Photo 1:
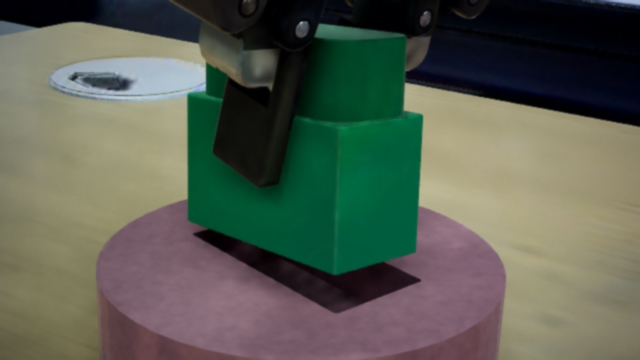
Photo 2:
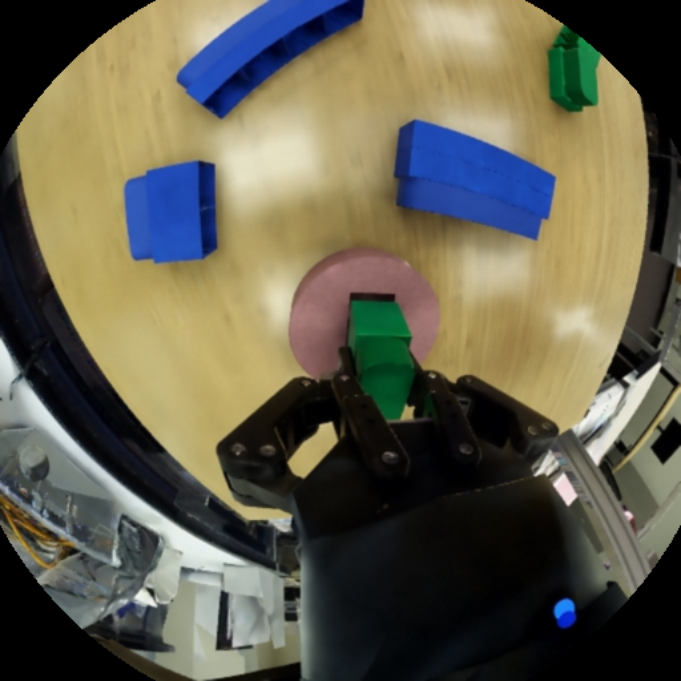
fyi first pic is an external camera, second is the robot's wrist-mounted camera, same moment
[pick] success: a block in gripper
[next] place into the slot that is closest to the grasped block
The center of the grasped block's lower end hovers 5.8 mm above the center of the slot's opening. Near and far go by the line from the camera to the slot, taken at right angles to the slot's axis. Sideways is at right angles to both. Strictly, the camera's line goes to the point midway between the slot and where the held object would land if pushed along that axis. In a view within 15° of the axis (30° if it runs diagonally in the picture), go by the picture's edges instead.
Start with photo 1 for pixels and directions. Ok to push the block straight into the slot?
No. Swing the block's tail end 6° nearer to the camera, pivoting on its leading end. Move the block 1.6 mm to the right and 1.0 mm nearer to the camera. Then guide it straight in.
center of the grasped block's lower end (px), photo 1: (297, 235)
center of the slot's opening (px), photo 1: (302, 256)
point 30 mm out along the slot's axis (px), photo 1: (305, 155)
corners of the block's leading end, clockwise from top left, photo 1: (186, 220), (267, 203), (417, 252), (334, 276)
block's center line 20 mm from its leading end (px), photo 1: (298, 166)
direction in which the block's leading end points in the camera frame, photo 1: [-0.03, 0.97, 0.24]
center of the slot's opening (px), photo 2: (368, 333)
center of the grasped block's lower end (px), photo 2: (370, 340)
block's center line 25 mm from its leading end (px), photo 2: (374, 363)
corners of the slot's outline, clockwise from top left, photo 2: (350, 292), (395, 294), (382, 367), (343, 368)
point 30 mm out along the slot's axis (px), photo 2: (377, 357)
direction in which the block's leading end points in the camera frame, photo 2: [-0.03, -0.60, 0.80]
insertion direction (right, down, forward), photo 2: [-0.11, -0.53, 0.84]
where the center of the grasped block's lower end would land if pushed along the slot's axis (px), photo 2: (368, 335)
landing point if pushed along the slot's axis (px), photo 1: (296, 254)

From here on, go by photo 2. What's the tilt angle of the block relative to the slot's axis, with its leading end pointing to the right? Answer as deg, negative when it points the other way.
6

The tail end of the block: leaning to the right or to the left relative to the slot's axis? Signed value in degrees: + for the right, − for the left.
-6
